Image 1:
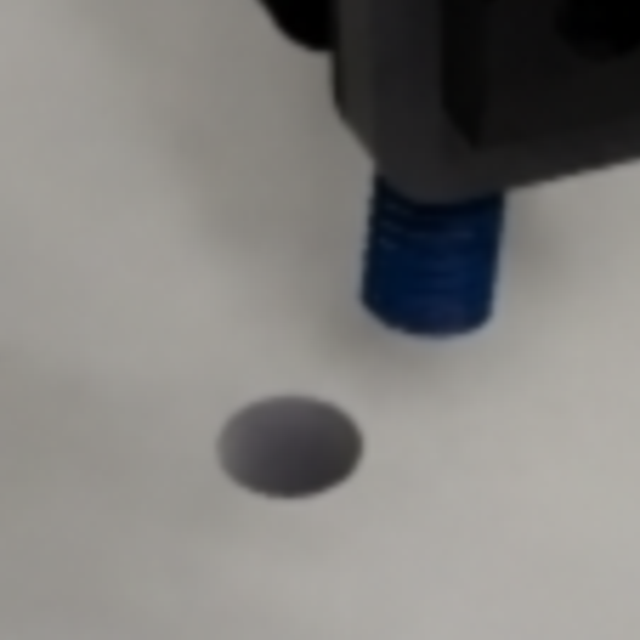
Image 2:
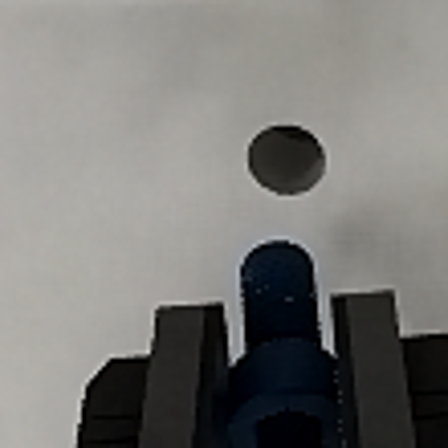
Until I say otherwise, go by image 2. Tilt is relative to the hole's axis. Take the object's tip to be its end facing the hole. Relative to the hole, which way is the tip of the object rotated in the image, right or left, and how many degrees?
Left, 11 degrees

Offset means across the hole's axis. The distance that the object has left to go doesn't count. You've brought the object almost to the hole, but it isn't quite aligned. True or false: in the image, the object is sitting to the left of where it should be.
False

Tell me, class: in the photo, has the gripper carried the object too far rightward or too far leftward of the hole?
It has carried it too far rightward.

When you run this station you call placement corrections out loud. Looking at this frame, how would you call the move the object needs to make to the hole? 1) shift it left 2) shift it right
1

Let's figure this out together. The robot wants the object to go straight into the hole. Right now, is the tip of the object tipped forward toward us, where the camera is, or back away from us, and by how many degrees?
Forward toward us, 4 degrees.

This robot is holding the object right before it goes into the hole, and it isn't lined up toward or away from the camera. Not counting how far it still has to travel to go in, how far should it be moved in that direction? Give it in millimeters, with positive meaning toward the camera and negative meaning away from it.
+8.6 mm
